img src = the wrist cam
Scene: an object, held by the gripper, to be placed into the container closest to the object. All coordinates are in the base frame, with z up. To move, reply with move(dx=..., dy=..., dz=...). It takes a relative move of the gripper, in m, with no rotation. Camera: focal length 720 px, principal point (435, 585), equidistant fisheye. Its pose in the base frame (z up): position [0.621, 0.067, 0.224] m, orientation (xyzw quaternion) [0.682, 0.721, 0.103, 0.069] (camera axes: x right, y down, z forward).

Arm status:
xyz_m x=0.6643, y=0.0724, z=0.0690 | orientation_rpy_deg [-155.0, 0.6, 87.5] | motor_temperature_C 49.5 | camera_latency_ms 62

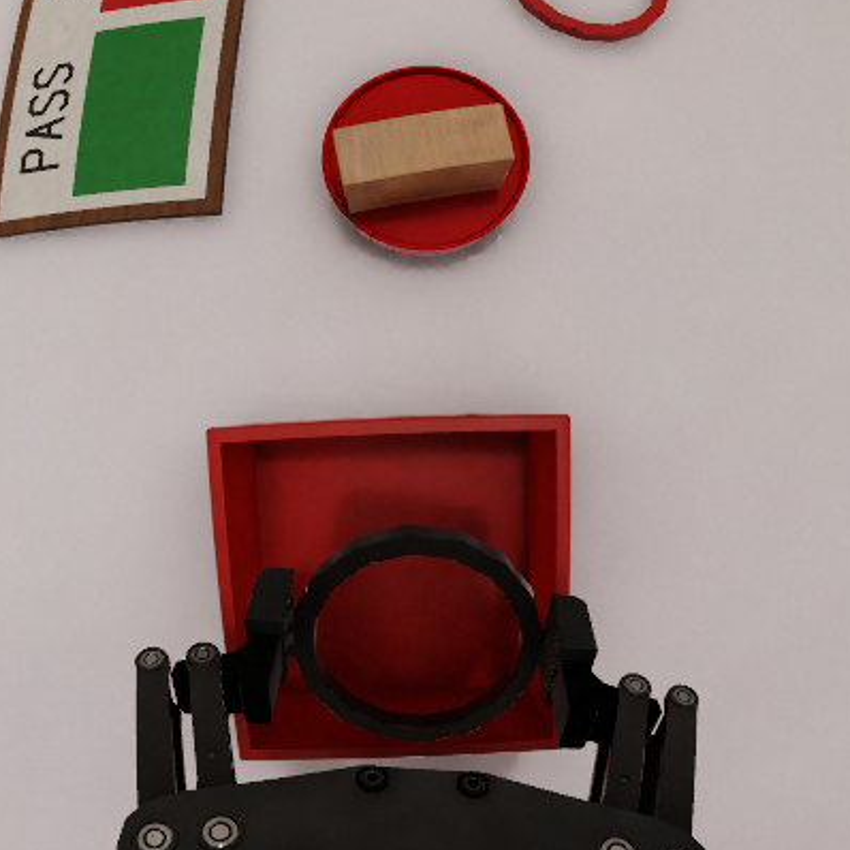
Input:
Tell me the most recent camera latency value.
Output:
62 ms

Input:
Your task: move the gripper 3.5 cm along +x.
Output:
move(dx=0.0350, dy=0.0000, dz=0.0000)
